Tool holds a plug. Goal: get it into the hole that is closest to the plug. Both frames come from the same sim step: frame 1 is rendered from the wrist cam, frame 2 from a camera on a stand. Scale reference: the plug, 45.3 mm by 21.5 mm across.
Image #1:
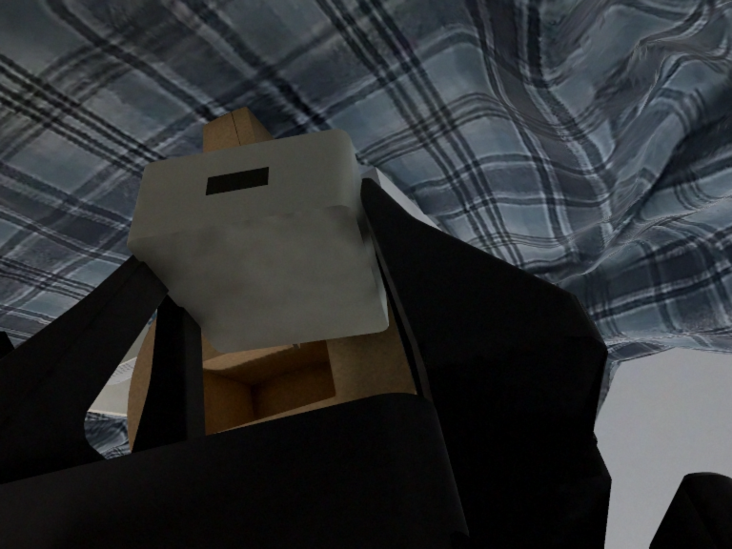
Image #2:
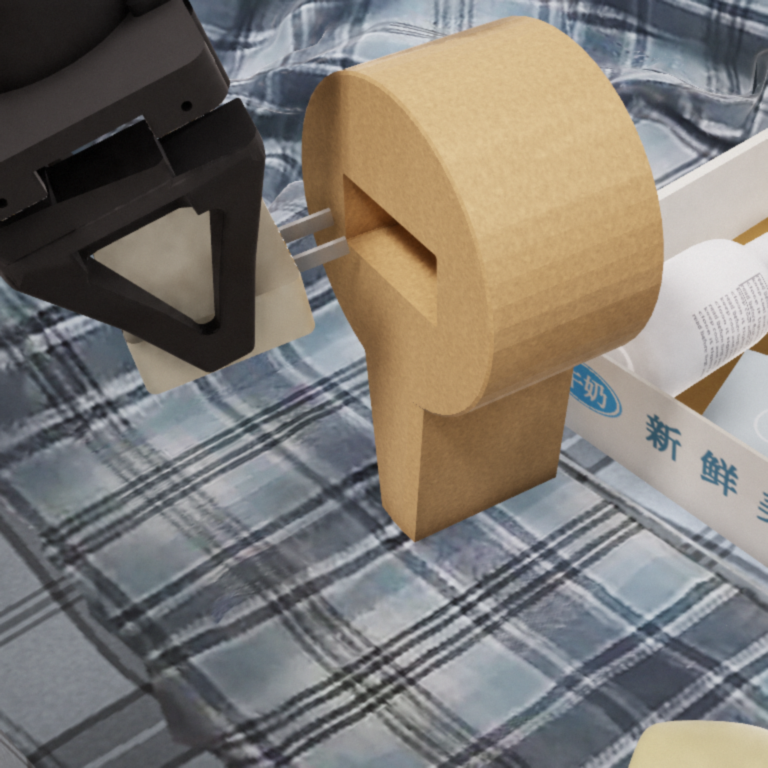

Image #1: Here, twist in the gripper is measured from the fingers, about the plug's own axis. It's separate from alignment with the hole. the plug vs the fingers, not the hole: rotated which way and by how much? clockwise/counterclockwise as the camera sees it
clockwise, 7°

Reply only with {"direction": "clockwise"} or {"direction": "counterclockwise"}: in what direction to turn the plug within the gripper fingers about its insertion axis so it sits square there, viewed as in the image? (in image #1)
{"direction": "counterclockwise"}

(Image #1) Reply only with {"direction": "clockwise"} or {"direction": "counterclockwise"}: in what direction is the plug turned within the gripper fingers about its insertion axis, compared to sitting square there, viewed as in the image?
{"direction": "clockwise"}

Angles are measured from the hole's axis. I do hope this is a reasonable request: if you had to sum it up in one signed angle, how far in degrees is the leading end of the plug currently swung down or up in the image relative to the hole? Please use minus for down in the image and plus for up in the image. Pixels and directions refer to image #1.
-16°

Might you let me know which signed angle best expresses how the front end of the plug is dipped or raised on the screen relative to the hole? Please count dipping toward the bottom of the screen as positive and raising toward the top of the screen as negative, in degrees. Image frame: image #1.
+16°

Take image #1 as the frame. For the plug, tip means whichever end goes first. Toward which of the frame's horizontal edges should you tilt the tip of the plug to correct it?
Toward the top edge

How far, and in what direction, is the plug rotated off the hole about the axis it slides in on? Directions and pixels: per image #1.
6 degrees clockwise

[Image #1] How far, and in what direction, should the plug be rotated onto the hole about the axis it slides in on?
6 degrees counterclockwise

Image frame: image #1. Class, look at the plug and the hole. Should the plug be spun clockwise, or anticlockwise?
anticlockwise

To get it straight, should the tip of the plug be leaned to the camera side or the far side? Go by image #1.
Lean it 3° to the camera side.

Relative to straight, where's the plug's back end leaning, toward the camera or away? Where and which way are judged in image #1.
It's leaning toward the camera.

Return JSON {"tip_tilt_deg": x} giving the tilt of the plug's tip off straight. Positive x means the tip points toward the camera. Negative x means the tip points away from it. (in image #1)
{"tip_tilt_deg": -3}

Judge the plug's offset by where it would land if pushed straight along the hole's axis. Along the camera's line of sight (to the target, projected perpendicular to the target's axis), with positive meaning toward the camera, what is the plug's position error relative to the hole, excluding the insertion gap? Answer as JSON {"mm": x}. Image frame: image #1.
{"mm": 13.8}

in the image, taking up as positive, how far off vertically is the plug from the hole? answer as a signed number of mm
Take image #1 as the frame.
+18.6 mm
